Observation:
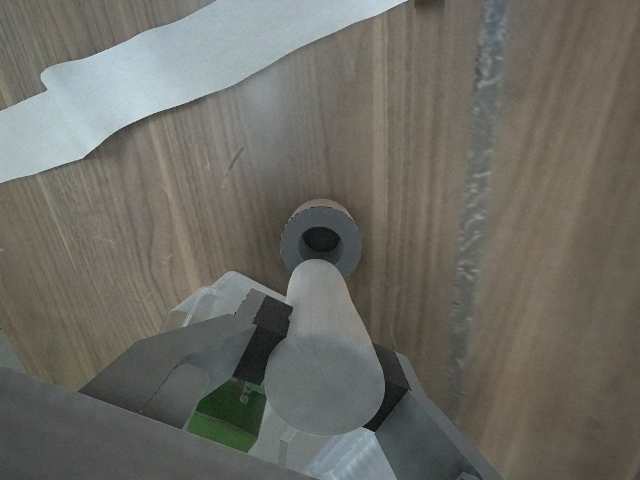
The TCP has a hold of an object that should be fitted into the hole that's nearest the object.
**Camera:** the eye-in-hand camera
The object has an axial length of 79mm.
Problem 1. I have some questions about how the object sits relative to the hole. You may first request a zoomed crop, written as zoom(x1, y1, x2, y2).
zoom(110, 140, 450, 480)
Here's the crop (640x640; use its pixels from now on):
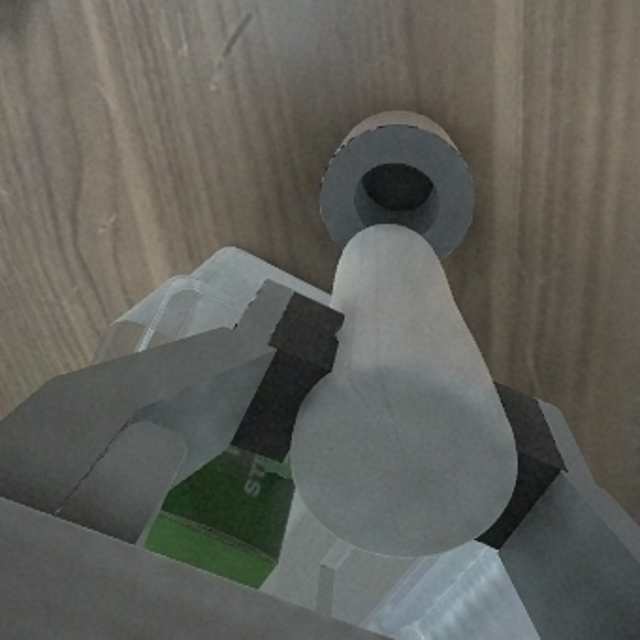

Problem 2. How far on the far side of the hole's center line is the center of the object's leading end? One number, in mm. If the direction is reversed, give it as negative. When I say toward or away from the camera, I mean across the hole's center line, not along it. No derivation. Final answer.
12.3

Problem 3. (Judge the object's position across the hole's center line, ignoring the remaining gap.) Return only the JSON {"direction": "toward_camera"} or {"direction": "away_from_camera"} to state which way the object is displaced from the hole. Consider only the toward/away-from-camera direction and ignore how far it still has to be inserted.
{"direction": "away_from_camera"}

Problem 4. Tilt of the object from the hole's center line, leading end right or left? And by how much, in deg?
3 degrees left

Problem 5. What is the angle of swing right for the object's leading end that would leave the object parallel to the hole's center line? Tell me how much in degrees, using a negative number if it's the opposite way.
3

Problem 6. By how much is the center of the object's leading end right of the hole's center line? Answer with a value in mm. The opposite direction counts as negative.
-1.6

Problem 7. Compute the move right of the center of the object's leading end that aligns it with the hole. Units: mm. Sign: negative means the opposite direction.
1.6

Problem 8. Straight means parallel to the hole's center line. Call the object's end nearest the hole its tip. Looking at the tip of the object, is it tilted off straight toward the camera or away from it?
Away

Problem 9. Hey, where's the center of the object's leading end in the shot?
(389, 267)

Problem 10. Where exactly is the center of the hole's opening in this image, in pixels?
(397, 202)

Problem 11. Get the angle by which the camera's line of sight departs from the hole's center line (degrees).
19

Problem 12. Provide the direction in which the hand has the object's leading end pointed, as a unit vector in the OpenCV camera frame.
[-0.04, -0.15, 0.99]

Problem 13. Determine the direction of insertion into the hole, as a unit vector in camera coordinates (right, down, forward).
[0.01, -0.29, 0.96]

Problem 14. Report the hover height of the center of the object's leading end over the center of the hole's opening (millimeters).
27.8

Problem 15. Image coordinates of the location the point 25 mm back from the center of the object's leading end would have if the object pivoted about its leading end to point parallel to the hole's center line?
(387, 312)

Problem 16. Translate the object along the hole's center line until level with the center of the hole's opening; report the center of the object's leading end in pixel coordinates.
(391, 233)

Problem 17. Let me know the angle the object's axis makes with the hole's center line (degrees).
9
